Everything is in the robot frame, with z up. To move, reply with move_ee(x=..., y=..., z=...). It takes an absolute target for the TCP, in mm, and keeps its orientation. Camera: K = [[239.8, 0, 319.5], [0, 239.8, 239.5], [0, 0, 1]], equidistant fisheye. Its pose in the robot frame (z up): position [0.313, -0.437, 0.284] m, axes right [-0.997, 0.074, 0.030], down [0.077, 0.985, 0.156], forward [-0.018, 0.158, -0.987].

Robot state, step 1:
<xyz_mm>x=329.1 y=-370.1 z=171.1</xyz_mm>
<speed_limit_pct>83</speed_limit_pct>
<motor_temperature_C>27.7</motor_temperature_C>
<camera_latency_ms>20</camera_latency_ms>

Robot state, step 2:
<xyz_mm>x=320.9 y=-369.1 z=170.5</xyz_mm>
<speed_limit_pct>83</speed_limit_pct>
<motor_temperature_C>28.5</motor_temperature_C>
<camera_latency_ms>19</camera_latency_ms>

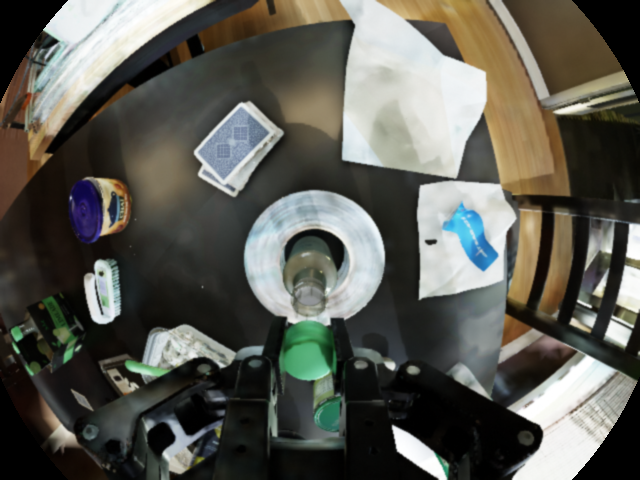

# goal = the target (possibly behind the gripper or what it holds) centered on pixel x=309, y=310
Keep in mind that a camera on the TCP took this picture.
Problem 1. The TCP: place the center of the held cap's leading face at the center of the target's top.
move_ee(x=320.5, y=-374.9, z=146.0)
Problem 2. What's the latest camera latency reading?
19 ms
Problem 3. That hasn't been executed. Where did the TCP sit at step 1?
x=329.1 y=-370.1 z=171.1
